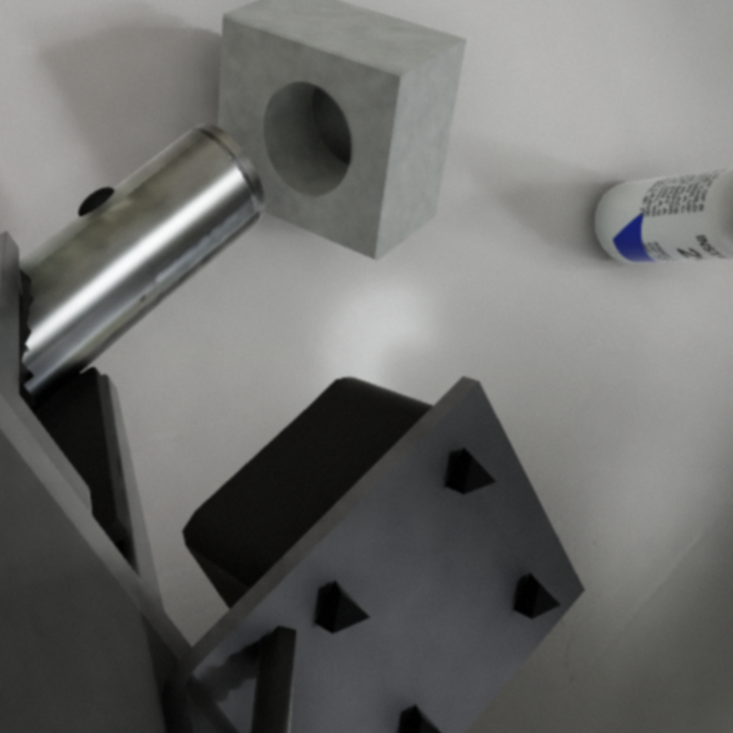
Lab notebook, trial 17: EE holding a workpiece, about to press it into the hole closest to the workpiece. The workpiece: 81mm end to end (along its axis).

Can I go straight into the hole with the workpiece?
No. Swing the workpiece's back end 7° up in the image and 21° towards the camera, pivoting on its leading end. Shift the workpiece 2 mm down in the image. Then slide it straight in.
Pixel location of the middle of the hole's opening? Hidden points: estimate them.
(306, 140)
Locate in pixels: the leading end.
(230, 174)
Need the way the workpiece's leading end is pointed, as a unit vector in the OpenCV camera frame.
[0.72, -0.58, 0.38]
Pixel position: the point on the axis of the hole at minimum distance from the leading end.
(234, 181)
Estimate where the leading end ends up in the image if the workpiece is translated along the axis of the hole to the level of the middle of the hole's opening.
(302, 133)
